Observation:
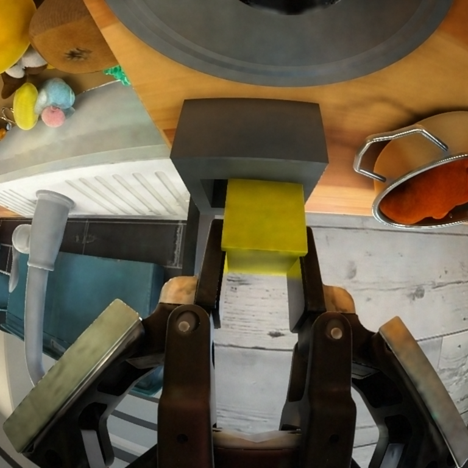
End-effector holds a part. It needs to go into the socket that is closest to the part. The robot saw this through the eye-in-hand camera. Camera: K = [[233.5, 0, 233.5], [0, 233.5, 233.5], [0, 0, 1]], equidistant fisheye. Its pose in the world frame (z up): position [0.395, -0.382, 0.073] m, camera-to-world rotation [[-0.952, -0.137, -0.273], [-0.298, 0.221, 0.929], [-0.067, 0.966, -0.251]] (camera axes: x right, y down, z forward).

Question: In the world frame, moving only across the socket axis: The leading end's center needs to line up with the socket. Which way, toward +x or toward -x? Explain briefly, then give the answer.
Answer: Move to the right ≈ -9.8 mm, along [-0.94, -0.35, 0.00]
Move further from the camera ≈ 3.1 mm, along [-0.35, 0.94, 0.00]
x: -9.8 × -0.94 + 3.1 × -0.35 = 8.1 mm
So: +x

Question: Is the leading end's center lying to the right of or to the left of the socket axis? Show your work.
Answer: Leading end at (262, 201), socket at (240, 196)
Gap along the axis ≈ 3.3 mm
Pushed straight in, it lands at (262, 194)
Its miss has a component of 22.0 px to the right
Scale that way ≈ 2.24 px/mm
Offset = 22.0 / 2.24 = 9.8 mm
So: Right

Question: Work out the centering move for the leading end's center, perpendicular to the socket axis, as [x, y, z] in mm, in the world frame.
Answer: [8.1, 6.3, 0.0]

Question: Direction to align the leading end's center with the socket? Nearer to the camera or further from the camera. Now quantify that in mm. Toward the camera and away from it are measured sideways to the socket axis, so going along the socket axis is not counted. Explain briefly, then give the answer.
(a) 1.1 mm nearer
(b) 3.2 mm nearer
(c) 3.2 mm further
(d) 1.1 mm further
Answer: Leading end at (262, 201), socket at (240, 196)
Gap along the axis ≈ 3.3 mm
Pushed straight in, it lands at (262, 194)
Its miss has a component of 2.9 px nearer to the camera
Scale that way ≈ 0.92 px/mm
Offset = 2.9 / 0.92 = 3.2 mm
So: c

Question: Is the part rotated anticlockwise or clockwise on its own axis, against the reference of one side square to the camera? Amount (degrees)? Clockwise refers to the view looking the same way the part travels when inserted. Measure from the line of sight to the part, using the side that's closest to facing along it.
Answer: Clockwise, 5°

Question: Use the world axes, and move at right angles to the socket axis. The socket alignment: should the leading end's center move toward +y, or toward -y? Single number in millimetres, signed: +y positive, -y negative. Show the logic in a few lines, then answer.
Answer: Move to the right ≈ -9.8 mm, along [-0.94, -0.35, 0.00]
Move further from the camera ≈ 3.1 mm, along [-0.35, 0.94, 0.00]
y: -9.8 × -0.35 + 3.1 × 0.94 = 6.3 mm
So: +6.3

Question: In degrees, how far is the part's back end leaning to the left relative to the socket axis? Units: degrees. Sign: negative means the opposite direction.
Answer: 0

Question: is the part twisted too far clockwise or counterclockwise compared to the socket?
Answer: clockwise

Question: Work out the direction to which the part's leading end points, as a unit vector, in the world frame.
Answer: [-0.06, 0.17, -0.98]

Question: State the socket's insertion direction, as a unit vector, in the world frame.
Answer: [0.00, 0.00, -1.00]

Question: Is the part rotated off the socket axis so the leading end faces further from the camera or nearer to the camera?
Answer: Further
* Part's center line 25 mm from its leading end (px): (260, 255)
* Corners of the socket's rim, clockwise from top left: (199, 178), (279, 181), (271, 210), (211, 207)
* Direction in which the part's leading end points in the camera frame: [0.07, -0.90, 0.42]
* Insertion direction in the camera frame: [0.07, -0.97, 0.25]
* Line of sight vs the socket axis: 66°
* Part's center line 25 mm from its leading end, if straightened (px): (259, 258)
